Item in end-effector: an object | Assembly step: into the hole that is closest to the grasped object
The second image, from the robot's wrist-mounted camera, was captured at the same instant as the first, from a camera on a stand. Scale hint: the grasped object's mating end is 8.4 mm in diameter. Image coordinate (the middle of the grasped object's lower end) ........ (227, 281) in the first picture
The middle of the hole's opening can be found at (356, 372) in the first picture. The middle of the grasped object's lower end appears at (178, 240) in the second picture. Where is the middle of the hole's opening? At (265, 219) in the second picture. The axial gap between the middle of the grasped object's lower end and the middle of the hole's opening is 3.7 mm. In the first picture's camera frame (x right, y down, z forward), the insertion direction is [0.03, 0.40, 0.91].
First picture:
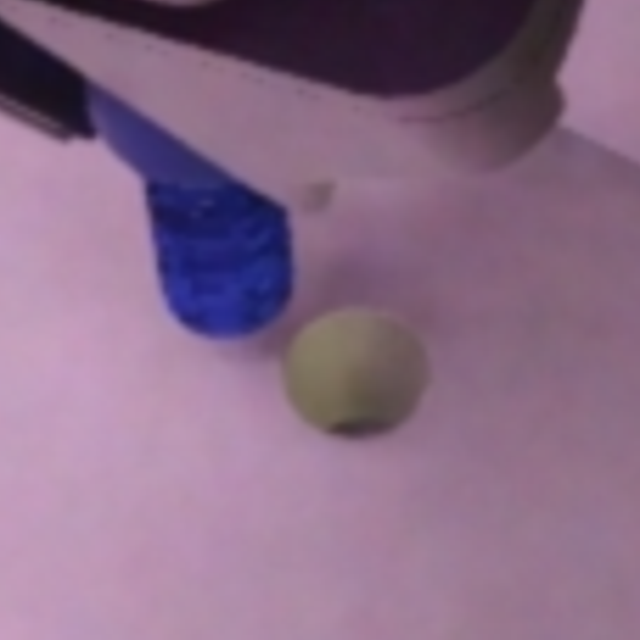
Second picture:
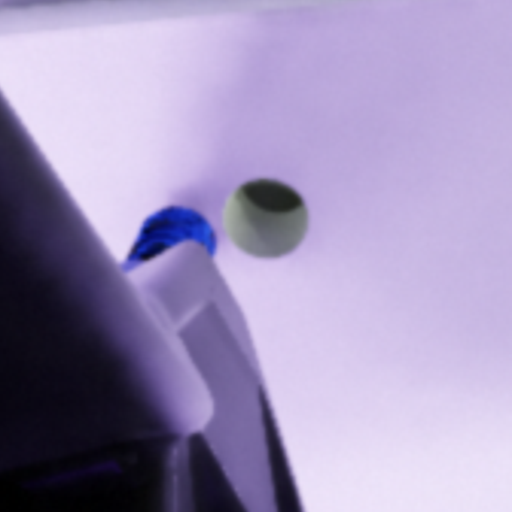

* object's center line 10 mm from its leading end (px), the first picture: (215, 193)
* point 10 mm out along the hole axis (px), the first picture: (350, 288)
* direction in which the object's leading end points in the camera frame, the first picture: [0.03, 0.40, 0.91]
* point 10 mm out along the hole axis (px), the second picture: (255, 254)
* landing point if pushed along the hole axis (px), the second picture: (183, 228)
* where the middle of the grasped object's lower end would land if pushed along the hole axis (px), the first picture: (231, 312)
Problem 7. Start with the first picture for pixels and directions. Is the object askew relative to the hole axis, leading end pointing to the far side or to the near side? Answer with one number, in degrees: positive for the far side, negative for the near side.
-0.1
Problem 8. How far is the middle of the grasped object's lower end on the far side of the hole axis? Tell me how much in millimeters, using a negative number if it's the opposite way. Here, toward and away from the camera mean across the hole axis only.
5.2
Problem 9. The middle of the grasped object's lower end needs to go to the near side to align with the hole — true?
yes
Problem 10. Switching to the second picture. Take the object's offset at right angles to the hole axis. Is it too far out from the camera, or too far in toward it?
Too far out from the camera, 4.1 mm.
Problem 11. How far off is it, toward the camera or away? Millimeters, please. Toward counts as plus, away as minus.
-4.1 mm
